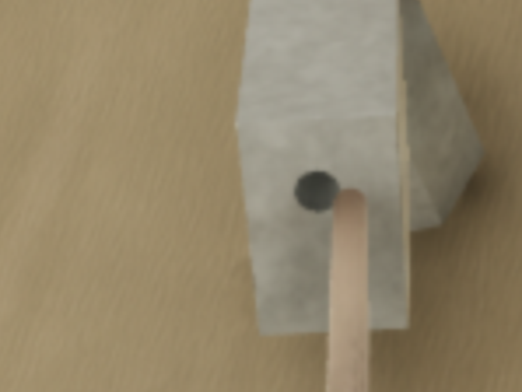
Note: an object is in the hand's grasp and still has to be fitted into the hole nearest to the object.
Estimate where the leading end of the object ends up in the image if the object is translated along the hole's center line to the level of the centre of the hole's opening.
(350, 196)

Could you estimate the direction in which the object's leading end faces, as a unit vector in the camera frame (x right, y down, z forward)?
[0.02, -0.74, 0.67]

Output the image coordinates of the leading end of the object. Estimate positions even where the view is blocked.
(350, 198)

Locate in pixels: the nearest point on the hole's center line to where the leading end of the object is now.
(317, 193)

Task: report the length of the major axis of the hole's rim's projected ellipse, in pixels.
47 px

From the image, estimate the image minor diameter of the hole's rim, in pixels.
41 px

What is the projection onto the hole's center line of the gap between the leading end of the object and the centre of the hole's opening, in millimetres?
1 mm

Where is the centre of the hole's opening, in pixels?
(317, 191)

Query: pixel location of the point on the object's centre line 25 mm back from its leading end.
(348, 339)

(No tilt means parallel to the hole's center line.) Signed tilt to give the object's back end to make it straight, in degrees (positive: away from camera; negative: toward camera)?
-7.8°

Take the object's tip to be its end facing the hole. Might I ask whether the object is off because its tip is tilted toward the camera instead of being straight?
Yes

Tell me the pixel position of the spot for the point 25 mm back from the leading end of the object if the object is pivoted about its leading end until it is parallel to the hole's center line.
(346, 313)

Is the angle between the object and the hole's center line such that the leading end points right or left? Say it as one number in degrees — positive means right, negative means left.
-0.9

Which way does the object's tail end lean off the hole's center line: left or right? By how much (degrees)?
Right, 0.9°

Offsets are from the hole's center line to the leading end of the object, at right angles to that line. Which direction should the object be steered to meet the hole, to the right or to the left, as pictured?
It should be steered to the left.

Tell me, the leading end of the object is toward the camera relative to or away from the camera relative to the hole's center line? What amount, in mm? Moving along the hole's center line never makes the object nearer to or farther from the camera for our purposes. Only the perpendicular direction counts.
0 mm
